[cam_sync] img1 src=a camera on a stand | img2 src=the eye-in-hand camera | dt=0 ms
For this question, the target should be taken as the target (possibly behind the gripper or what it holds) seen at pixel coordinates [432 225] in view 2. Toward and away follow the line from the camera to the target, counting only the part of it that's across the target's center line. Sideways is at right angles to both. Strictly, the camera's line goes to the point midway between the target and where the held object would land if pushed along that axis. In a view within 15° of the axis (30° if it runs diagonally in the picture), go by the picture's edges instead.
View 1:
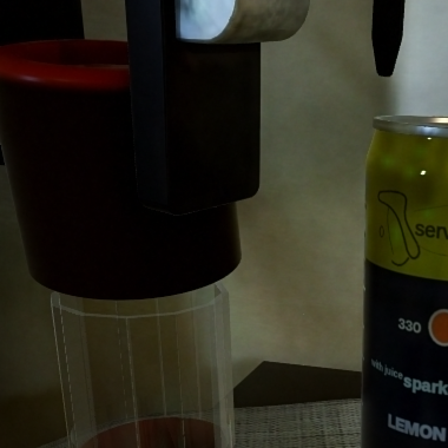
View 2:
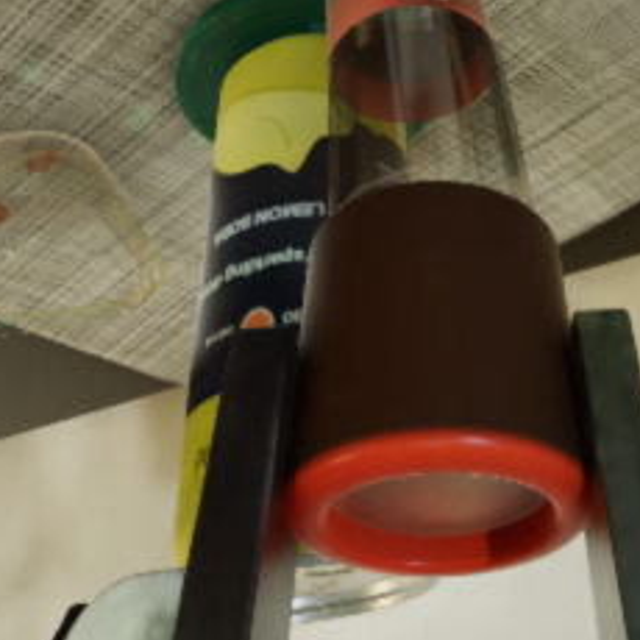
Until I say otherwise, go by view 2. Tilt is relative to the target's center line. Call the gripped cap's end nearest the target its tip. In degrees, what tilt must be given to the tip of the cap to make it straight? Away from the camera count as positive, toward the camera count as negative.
-7°
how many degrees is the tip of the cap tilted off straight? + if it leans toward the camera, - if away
-7°
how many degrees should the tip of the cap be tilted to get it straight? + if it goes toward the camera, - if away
+7°
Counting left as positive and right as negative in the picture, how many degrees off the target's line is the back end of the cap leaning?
6°
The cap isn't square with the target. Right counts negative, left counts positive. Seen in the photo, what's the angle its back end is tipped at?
6°
